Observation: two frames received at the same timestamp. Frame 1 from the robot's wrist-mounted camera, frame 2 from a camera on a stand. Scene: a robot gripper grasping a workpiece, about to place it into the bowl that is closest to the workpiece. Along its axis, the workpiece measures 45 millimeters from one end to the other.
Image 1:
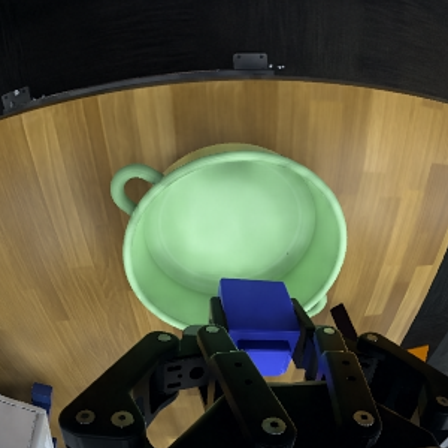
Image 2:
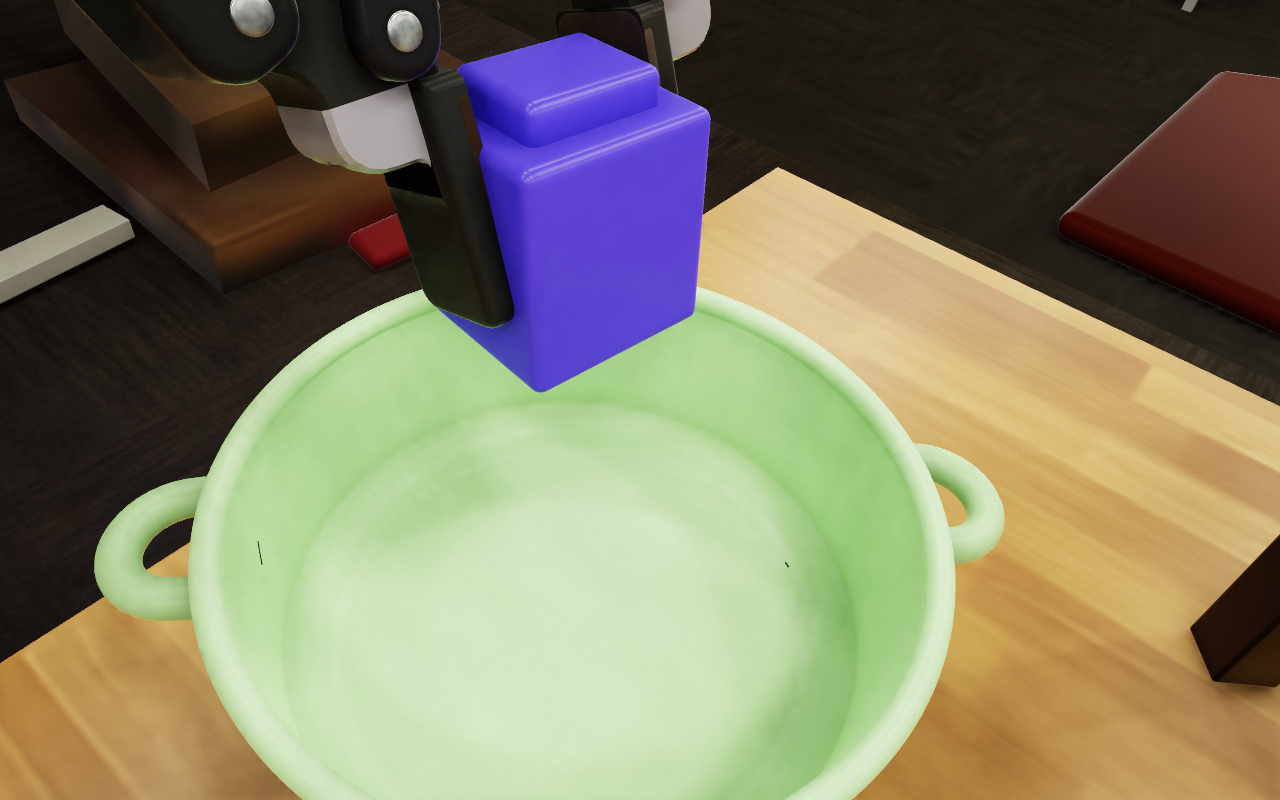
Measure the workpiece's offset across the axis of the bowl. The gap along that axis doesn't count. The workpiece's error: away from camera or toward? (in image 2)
Away from the camera.
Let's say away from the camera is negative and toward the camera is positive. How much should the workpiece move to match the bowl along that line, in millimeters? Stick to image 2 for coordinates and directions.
+4 mm
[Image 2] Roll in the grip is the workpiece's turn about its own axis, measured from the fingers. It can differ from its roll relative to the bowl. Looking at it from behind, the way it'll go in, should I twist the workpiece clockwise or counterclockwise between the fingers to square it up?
counterclockwise
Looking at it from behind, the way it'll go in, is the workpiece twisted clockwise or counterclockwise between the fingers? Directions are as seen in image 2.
clockwise
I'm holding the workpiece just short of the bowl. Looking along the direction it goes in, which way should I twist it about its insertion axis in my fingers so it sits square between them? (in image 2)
Counterclockwise
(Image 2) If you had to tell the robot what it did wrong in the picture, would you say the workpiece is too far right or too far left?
I'd say it's too far left.
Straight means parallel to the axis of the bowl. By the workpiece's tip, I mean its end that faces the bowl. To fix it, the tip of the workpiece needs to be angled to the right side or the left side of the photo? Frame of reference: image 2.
It needs to be angled to the left side.
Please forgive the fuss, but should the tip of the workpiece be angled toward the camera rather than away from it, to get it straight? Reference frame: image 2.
No
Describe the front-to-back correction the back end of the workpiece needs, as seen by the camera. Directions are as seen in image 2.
Leaning toward the camera
